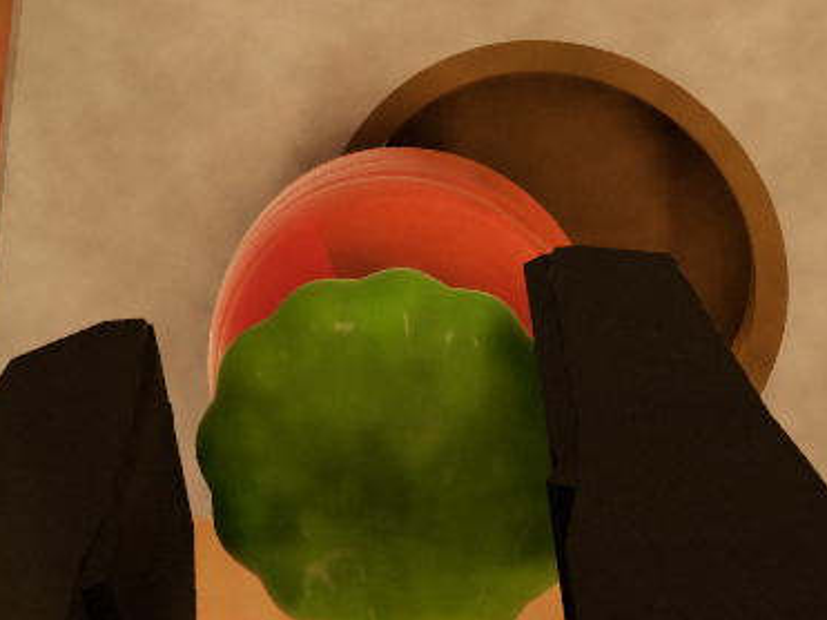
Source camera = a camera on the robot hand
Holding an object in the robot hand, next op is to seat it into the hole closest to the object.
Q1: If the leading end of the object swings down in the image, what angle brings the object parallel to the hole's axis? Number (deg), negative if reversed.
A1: -1
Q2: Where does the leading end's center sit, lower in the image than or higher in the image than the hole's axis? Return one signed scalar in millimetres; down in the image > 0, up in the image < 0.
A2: 4.1
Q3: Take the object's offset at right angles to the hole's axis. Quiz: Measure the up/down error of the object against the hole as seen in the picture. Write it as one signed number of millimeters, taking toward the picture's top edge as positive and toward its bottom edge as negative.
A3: -4.1 mm
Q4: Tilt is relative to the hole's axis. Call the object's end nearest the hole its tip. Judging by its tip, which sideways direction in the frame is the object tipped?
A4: Left
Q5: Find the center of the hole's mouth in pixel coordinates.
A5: (540, 282)
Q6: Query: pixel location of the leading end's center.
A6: (404, 336)
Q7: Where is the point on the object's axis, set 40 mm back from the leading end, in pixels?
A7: (390, 454)
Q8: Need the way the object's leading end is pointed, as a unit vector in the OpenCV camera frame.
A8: [0.05, -0.11, 0.99]
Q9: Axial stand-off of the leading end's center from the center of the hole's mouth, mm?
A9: Hard to tell when looking along the axis: about 0 to 12 mm. A look from the side would settle it.
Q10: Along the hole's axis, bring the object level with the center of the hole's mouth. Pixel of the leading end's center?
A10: (412, 318)
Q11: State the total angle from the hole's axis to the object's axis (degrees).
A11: 5°
